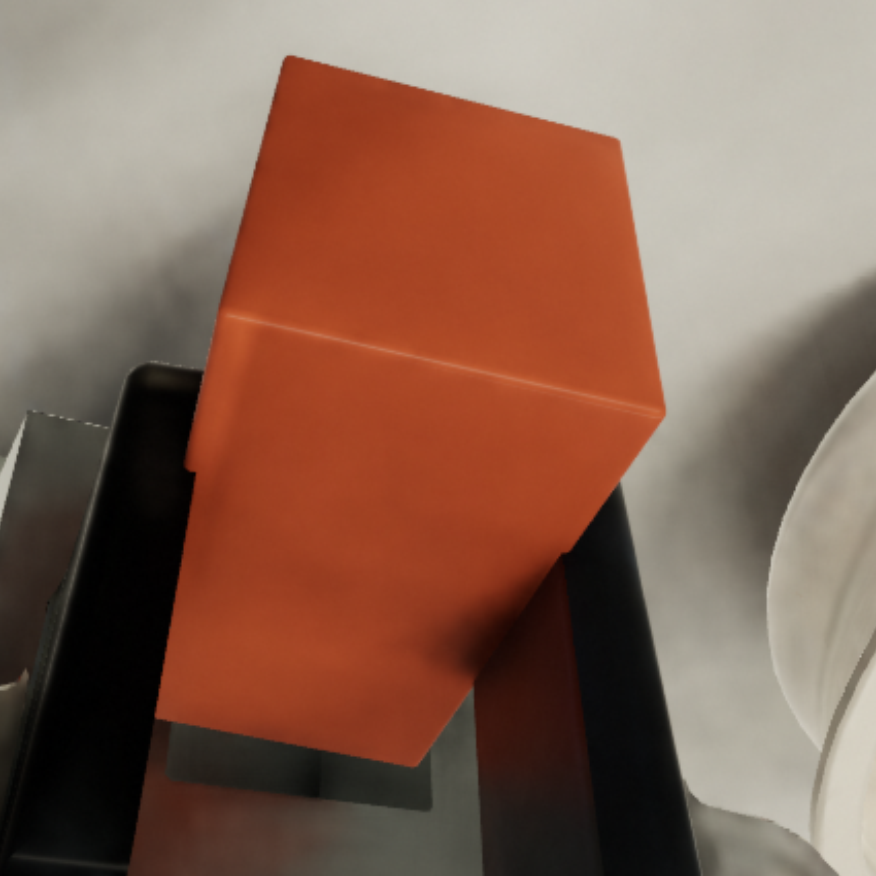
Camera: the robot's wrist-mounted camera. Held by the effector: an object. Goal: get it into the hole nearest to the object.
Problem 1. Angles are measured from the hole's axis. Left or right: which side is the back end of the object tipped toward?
Left
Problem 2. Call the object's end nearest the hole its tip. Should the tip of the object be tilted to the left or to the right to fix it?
The tip should be tilted to the left.
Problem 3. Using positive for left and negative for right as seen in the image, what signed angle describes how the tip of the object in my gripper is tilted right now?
-11°
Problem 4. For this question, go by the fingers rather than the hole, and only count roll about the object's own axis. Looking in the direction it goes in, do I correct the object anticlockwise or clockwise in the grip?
anticlockwise
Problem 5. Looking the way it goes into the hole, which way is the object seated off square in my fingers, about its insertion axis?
Clockwise
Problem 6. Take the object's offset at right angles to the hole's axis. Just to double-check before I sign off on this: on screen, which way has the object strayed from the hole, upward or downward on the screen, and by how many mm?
Upward, 2 mm
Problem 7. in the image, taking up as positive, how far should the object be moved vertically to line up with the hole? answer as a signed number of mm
-2 mm
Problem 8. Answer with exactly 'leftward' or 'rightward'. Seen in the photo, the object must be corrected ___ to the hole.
rightward
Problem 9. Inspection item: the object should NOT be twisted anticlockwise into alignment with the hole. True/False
False
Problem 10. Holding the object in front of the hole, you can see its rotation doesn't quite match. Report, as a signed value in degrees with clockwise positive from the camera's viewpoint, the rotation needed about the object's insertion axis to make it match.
-7 degrees
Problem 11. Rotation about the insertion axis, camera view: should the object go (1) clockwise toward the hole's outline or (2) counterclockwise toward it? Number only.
2
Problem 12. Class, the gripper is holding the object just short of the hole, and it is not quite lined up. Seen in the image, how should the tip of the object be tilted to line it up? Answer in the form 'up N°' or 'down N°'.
up 5°
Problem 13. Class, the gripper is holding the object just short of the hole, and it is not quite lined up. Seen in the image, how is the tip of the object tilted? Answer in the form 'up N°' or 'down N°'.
down 5°
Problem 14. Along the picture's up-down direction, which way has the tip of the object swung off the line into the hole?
Downward
